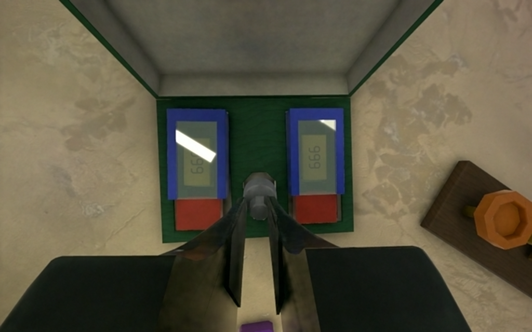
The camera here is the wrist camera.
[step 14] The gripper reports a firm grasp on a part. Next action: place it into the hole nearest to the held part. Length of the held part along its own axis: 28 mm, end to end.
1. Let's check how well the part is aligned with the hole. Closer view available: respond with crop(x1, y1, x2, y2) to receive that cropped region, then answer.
crop(210, 150, 310, 250)
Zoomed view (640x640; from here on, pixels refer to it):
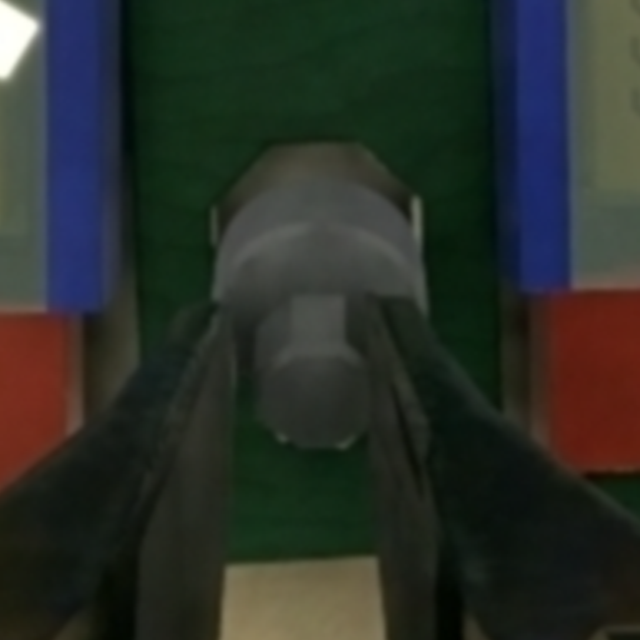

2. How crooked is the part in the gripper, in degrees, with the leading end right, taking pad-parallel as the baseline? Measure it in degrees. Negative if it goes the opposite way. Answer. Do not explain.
0

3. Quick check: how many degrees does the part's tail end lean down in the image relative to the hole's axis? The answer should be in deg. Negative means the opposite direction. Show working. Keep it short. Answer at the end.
Leading end at (319, 264)
20 mm back along its center line: (318, 357)
If it were straight, that would be at (327, 289)
The difference has a component of 70.8 px down in the image
At about 8.81 px/mm, that's 70.8 / 8.81 = 8.0 mm
Its tail end leans asin(8.0 / 20) = 24° that way, so its leading end points up in the image
Answer: +24

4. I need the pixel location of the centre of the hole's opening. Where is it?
(317, 248)

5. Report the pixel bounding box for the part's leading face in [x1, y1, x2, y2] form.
[218, 174, 420, 348]

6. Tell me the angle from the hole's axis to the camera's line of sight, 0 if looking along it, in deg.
8°

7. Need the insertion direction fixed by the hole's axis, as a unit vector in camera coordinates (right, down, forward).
[-0.07, -0.02, 1.00]

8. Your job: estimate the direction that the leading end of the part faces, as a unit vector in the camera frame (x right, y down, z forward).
[-0.02, -0.42, 0.91]

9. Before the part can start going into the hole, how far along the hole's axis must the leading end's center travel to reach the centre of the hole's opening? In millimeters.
Hard to tell from nearly end-on: about 4 to 23 mm. A side view would settle it.

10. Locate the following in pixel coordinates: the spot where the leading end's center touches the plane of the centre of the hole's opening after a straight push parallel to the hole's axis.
(315, 249)
